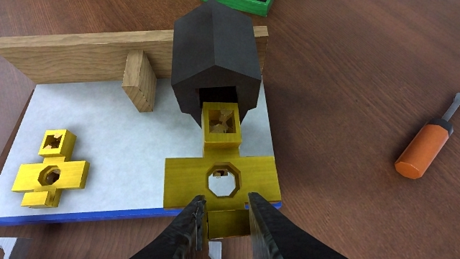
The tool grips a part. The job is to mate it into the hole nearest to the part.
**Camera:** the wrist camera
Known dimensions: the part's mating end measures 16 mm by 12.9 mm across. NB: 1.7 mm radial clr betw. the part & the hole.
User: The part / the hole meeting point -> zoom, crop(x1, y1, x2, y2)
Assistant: crop(120, 0, 350, 230)
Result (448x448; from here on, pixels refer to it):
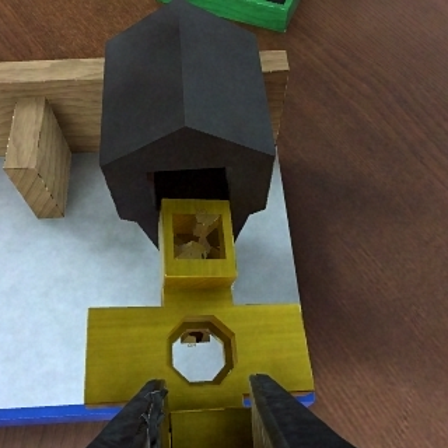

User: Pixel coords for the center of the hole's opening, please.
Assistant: (190, 190)

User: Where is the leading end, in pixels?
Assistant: (192, 213)

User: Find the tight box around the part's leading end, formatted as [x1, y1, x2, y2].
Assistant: [158, 197, 229, 226]

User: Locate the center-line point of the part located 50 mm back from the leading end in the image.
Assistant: (207, 429)

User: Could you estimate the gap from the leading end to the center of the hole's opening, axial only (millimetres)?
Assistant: 3 mm

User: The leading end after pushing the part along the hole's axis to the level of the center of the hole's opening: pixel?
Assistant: (191, 201)

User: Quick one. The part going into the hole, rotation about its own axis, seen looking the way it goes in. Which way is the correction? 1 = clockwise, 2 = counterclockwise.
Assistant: 2

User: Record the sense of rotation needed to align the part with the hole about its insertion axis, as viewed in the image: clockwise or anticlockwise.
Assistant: anticlockwise

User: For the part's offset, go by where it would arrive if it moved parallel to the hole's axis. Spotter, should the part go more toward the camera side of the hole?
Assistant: Yes

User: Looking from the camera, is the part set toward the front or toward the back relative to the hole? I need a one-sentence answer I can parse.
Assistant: It is set toward the back.

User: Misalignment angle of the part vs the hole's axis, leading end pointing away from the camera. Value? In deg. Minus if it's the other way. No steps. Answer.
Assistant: 0

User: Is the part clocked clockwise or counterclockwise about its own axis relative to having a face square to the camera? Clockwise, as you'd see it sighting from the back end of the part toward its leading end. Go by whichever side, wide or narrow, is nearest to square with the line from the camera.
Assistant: Clockwise

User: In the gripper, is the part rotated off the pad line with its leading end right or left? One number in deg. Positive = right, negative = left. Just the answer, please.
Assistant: -1

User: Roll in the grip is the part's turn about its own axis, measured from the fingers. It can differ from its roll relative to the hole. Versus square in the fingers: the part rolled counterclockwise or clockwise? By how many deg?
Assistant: Clockwise, 11°

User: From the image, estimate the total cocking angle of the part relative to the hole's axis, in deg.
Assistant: 1°
